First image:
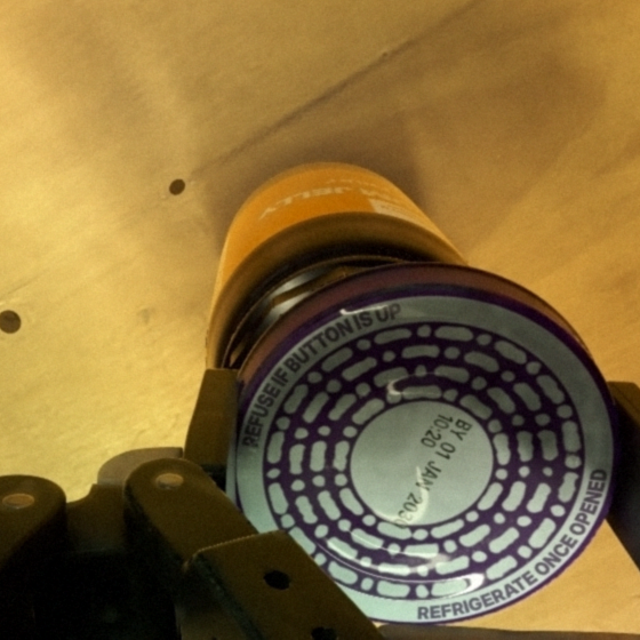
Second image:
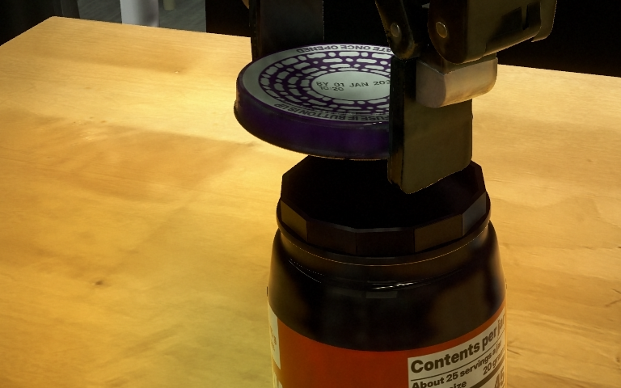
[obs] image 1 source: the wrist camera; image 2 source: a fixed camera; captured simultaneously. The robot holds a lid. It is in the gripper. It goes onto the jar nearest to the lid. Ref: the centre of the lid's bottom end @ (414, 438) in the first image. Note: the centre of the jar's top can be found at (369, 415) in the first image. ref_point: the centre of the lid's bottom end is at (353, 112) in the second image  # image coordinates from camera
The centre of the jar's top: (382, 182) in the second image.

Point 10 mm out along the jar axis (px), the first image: (375, 437)
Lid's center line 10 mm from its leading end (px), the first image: (423, 470)
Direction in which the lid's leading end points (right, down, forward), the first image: [0.03, -0.30, 0.95]
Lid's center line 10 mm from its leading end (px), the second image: (354, 79)
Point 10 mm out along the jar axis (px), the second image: (380, 150)
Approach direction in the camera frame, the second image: [0.06, 0.89, 0.46]
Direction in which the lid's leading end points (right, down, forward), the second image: [-0.03, 0.90, 0.43]
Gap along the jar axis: 21.6 mm
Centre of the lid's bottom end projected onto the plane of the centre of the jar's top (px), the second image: (356, 181)
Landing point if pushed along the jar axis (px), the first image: (395, 390)

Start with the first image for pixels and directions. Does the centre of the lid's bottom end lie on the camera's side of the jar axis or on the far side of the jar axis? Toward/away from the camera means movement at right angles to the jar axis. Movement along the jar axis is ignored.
Camera's side

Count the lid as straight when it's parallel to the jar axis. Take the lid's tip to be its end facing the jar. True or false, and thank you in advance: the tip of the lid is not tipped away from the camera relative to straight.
True

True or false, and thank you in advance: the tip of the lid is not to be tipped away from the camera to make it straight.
False

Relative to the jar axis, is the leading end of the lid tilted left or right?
Right

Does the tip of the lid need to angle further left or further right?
Further left

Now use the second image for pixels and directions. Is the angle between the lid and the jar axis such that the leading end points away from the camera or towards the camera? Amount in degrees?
Towards, 2 degrees
